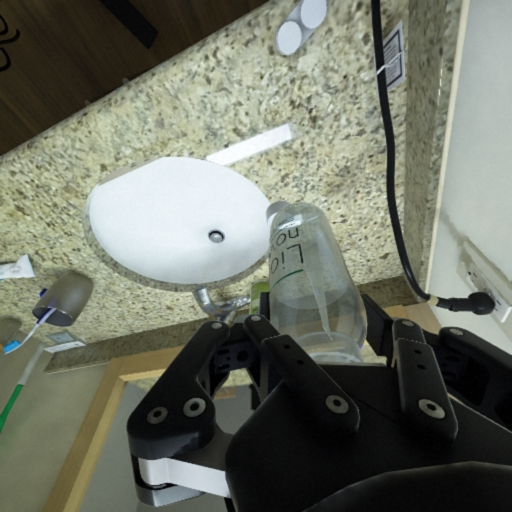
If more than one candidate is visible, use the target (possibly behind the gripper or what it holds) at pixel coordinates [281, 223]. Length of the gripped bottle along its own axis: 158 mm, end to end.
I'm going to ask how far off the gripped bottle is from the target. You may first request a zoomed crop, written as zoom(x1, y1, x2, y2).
zoom(180, 110, 410, 340)
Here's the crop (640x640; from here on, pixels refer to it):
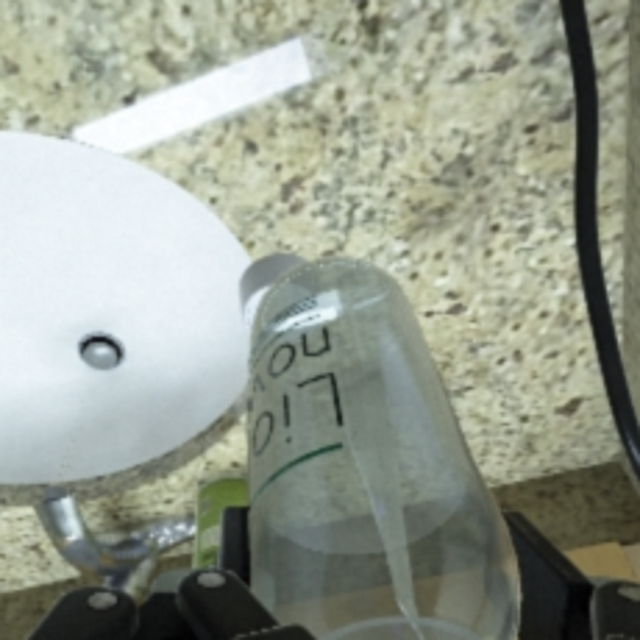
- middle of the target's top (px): (282, 316)
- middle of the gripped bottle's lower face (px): (330, 325)
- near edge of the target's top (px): (277, 282)
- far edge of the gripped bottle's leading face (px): (336, 386)
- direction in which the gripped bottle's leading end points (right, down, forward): [0.04, -0.62, 0.78]
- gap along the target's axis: 36.7 mm
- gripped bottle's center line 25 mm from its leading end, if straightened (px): (338, 371)
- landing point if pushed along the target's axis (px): (319, 269)
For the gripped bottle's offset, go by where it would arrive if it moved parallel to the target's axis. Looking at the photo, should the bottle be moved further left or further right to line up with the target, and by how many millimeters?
Further left, 17.4 mm
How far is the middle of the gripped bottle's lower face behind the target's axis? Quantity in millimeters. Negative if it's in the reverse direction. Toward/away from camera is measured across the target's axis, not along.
-19.7
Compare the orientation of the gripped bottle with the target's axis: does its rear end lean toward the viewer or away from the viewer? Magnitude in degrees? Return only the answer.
6° toward
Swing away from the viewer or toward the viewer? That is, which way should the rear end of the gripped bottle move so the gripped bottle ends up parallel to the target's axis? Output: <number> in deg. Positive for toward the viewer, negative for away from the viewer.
-6
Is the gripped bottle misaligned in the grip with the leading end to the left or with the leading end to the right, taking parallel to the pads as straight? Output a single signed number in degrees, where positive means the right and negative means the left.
0
